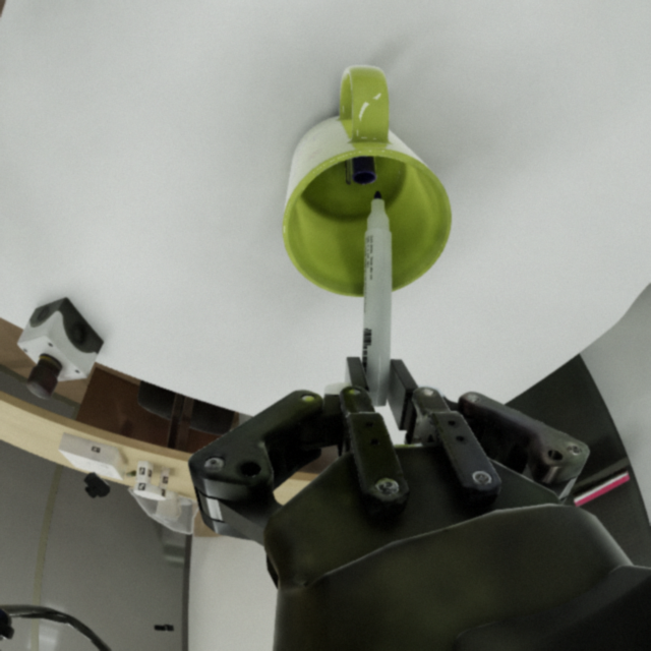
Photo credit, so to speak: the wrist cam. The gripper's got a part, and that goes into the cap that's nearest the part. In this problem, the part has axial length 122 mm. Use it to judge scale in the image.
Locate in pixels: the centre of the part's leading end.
[377, 191]
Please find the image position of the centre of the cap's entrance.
[364, 178]
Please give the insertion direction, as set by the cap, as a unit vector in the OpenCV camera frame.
[-0.02, -0.99, 0.13]
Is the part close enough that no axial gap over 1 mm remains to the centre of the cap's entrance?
no
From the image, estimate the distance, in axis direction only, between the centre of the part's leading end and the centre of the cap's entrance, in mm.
11
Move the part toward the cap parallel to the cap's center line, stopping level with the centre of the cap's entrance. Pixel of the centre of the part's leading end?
[376, 175]
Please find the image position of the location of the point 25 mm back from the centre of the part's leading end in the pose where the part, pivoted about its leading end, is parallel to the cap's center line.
[381, 228]
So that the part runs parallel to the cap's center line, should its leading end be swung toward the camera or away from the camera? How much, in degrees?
1 deg toward
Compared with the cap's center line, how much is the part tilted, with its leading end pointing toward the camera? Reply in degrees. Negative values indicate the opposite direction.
-1
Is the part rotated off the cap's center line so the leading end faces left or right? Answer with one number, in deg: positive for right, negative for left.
4
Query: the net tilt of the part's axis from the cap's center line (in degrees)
4
